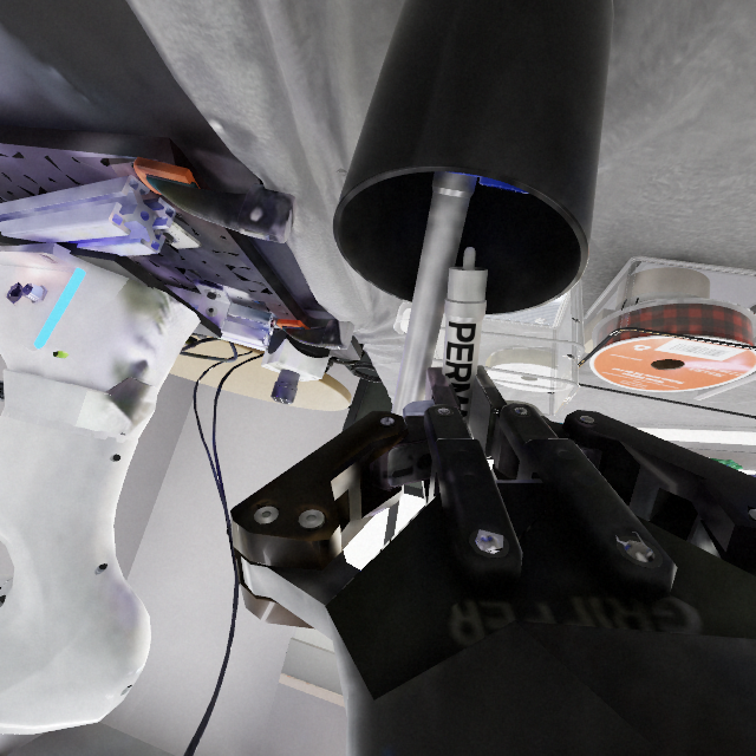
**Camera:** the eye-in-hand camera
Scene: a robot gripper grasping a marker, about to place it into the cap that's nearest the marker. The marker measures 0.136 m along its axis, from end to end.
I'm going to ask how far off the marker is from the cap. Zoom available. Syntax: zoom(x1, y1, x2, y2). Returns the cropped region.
zoom(350, 120, 620, 390)
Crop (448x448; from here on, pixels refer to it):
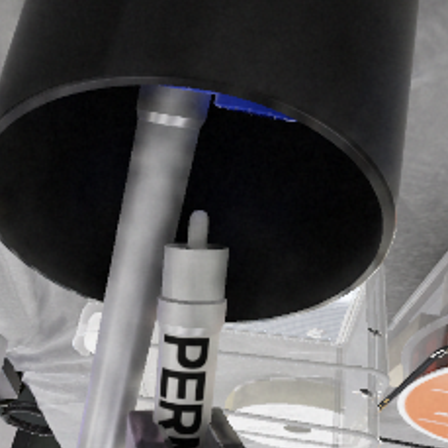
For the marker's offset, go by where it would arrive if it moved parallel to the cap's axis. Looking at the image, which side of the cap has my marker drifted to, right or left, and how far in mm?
Left, 5.5 mm
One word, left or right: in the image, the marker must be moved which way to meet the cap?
right
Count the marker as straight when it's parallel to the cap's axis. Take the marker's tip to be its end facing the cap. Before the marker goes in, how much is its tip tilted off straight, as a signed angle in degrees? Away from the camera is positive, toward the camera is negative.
+2.4°
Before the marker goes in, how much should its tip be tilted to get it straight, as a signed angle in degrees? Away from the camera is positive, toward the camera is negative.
-2.4°
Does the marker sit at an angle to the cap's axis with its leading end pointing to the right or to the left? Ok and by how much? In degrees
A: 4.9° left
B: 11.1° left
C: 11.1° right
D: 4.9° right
B
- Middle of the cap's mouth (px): (254, 113)
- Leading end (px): (200, 210)
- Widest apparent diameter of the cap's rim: 72 px
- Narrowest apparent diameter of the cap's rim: 2 px
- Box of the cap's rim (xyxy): [219, 106, 290, 121]
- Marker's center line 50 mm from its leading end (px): (180, 427)
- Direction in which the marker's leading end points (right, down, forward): [0.01, -0.93, -0.37]
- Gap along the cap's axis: 20.3 mm
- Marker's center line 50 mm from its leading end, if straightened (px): (142, 417)
